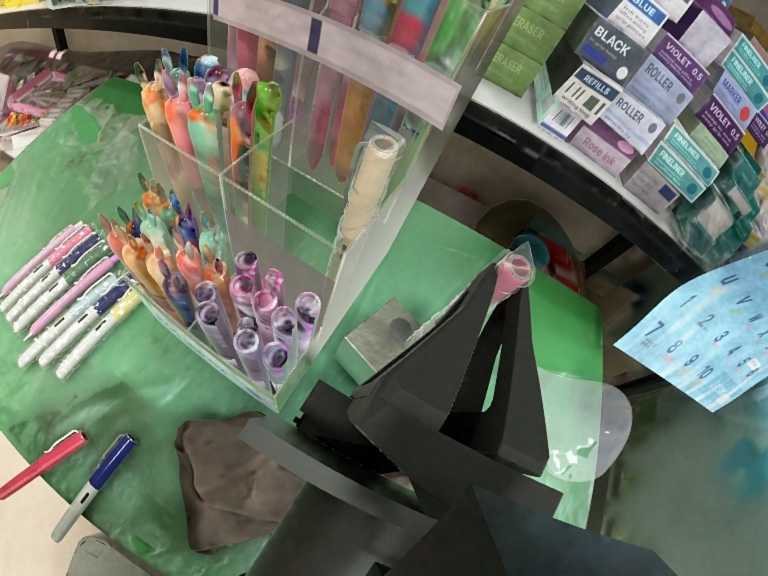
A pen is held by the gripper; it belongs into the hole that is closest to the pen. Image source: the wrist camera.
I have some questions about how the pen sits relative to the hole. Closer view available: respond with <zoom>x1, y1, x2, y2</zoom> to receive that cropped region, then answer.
<zoom>370, 300, 470, 400</zoom>
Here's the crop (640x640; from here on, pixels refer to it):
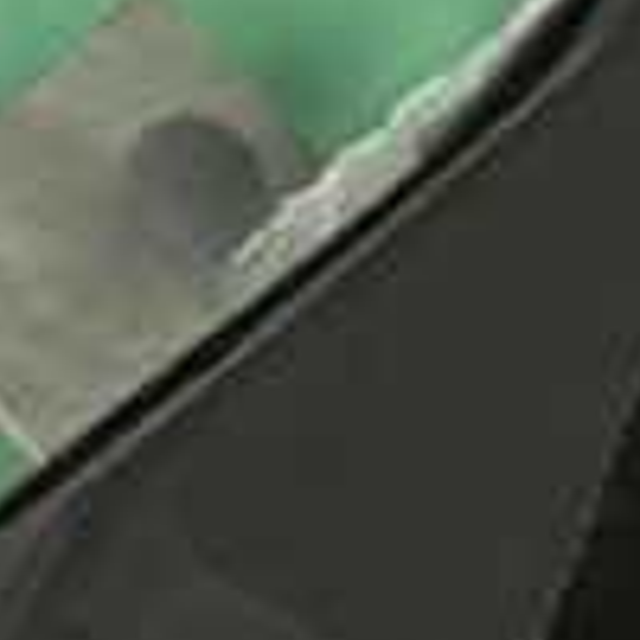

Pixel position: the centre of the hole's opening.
[196, 182]

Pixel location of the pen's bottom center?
[285, 294]

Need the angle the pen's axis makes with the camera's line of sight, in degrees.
22°

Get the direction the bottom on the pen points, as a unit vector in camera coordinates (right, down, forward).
[-0.22, 0.37, 0.90]

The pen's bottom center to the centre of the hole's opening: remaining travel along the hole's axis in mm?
2 mm

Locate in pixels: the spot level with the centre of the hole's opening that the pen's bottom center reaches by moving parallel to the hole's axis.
[280, 298]

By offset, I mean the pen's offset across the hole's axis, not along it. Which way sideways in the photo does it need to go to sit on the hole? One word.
left

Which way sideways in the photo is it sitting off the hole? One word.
right

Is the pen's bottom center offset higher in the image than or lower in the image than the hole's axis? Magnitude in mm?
Lower, 13 mm

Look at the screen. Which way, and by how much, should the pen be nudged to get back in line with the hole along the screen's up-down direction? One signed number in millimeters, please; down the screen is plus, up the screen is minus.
-13 mm

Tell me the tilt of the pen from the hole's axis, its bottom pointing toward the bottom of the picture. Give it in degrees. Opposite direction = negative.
-4
